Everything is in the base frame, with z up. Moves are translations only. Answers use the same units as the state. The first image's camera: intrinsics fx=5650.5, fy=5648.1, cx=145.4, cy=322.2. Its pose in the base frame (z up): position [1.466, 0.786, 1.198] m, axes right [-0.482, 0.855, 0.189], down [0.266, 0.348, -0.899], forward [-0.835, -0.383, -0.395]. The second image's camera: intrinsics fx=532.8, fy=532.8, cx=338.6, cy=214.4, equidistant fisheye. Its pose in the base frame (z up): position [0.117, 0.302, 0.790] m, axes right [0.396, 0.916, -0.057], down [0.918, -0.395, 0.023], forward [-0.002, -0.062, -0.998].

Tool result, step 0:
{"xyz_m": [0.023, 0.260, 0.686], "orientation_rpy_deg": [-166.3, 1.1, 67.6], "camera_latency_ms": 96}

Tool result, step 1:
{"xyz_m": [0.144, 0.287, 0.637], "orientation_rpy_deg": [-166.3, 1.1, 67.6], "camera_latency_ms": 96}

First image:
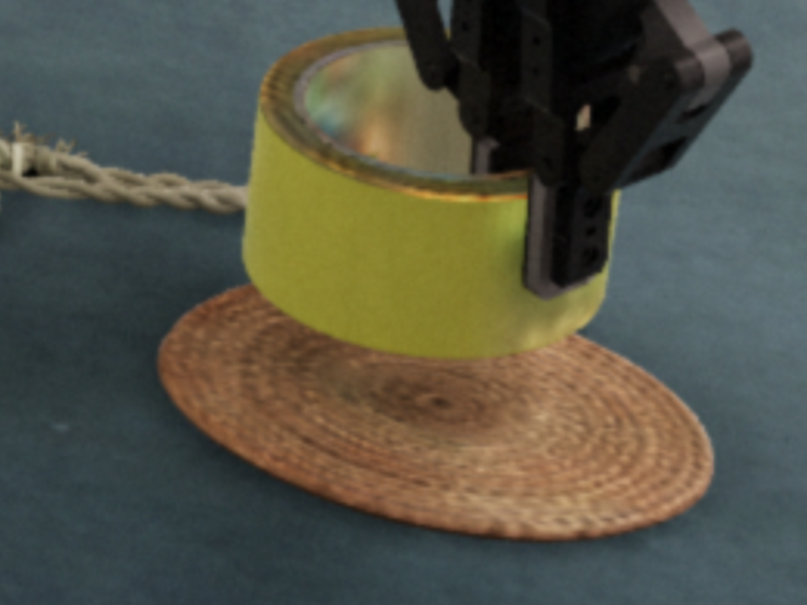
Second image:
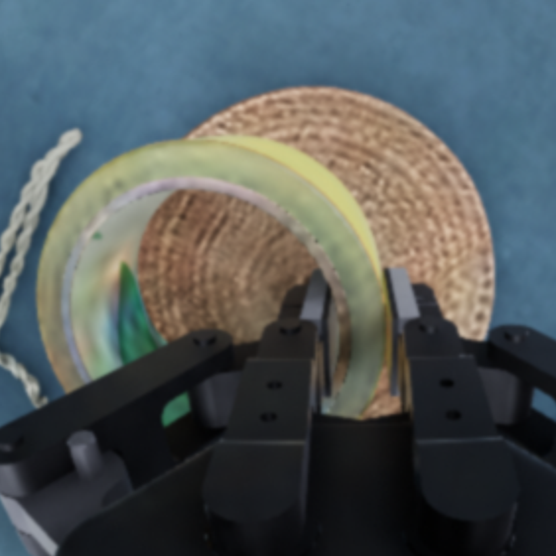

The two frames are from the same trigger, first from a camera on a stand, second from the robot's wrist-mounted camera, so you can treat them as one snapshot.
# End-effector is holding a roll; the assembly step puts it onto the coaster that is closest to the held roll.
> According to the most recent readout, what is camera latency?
96 ms
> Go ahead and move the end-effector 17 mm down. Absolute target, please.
[0.144, 0.287, 0.620]
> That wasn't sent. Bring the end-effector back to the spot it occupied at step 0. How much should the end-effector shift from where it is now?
[-0.121, -0.027, 0.049]
